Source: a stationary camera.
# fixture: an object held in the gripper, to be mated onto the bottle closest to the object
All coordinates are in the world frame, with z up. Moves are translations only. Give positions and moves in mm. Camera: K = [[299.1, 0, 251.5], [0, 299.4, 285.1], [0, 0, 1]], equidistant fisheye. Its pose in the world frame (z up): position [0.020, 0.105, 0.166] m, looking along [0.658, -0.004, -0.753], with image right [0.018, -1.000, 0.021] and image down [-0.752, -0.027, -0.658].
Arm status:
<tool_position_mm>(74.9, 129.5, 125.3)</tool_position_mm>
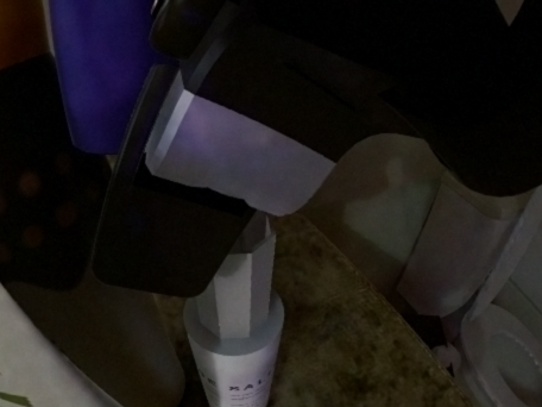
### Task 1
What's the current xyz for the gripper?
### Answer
(74.9, 129.5, 125.3)
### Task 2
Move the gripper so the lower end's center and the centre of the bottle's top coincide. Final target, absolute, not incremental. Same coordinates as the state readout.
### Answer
(78.9, 117.2, 95.8)
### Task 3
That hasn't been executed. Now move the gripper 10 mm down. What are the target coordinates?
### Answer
(74.9, 129.5, 115.3)
